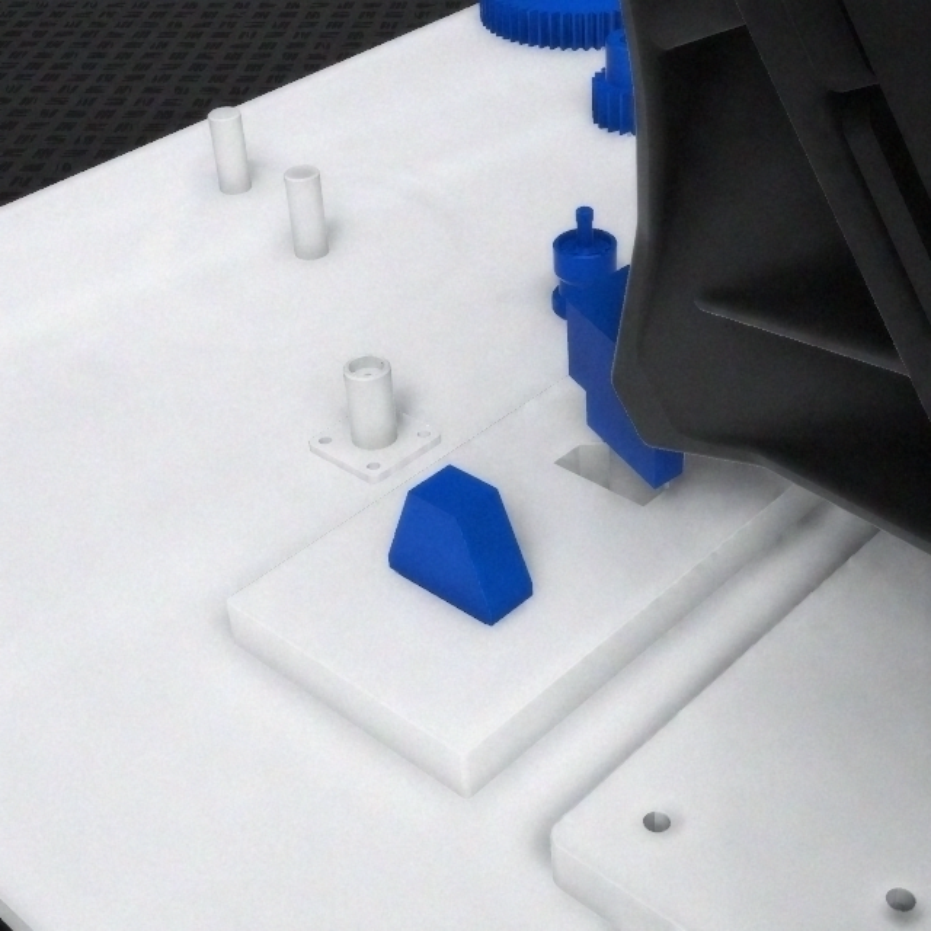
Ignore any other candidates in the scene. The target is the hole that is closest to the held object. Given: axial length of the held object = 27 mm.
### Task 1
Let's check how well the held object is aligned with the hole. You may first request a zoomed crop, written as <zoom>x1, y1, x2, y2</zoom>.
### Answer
<zoom>470, 300, 810, 640</zoom>
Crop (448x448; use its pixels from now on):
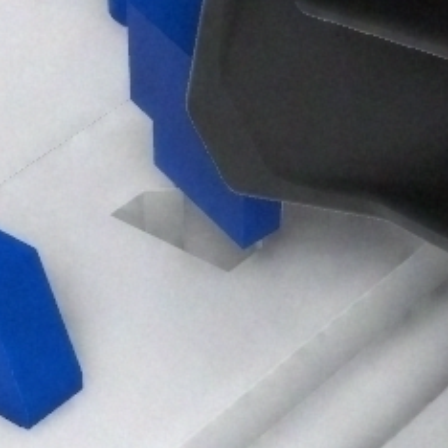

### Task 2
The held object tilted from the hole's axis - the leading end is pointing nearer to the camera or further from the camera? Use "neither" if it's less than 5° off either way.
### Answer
further

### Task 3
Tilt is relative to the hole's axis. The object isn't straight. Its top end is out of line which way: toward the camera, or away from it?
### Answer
toward

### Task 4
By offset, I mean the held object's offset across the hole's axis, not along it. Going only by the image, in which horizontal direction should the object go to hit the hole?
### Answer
Leftward

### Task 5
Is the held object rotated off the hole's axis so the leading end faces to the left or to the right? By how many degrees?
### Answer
0°

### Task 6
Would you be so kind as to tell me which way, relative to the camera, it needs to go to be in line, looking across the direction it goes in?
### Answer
Away from the camera

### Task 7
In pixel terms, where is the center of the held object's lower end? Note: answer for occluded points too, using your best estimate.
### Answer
[225, 189]

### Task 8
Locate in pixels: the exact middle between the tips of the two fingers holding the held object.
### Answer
[246, 109]

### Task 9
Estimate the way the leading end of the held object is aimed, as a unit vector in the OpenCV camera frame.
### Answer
[0.08, 0.64, 0.76]

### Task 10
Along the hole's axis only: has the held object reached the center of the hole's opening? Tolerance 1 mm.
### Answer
no

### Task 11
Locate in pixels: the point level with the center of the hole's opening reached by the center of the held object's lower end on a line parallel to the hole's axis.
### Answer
[225, 252]
